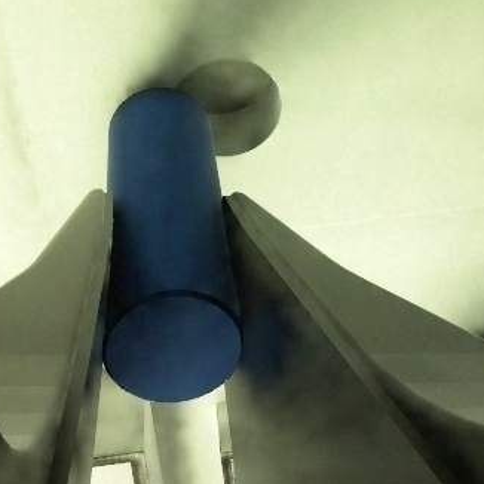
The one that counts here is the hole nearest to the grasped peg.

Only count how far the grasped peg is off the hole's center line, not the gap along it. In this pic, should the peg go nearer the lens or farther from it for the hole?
Nearer
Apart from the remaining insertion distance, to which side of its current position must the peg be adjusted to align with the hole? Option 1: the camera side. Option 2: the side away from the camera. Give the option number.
1
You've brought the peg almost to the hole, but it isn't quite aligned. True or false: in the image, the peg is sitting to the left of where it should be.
True
